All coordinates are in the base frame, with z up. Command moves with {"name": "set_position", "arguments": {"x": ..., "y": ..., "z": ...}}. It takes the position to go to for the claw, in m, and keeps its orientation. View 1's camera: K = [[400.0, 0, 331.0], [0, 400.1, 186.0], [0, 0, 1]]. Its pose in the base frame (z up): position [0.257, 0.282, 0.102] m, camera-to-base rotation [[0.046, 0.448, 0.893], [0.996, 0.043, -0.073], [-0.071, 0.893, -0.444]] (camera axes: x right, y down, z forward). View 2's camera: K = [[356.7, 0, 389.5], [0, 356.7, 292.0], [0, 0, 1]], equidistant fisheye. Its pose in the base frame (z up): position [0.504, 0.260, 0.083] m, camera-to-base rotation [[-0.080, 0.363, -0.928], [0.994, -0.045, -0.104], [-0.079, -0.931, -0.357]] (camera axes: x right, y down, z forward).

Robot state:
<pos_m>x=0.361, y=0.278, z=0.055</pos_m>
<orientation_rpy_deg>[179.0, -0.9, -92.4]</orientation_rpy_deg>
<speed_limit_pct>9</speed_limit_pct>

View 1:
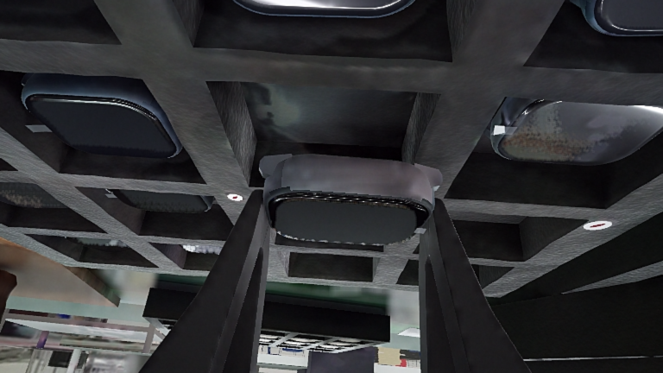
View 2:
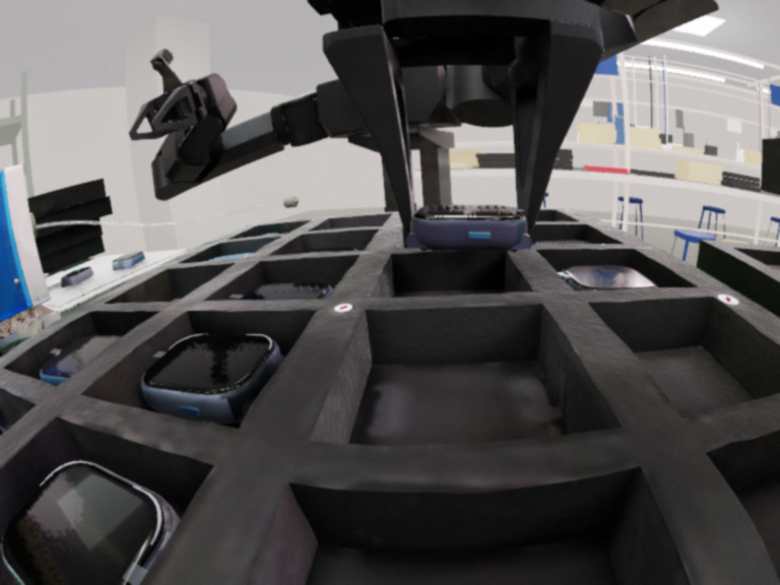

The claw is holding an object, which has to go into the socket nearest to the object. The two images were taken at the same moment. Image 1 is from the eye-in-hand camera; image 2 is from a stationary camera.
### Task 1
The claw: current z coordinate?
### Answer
0.055 m
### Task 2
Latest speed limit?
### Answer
9%
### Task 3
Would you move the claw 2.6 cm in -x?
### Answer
{"name": "set_position", "arguments": {"x": 0.335, "y": 0.278, "z": 0.055}}
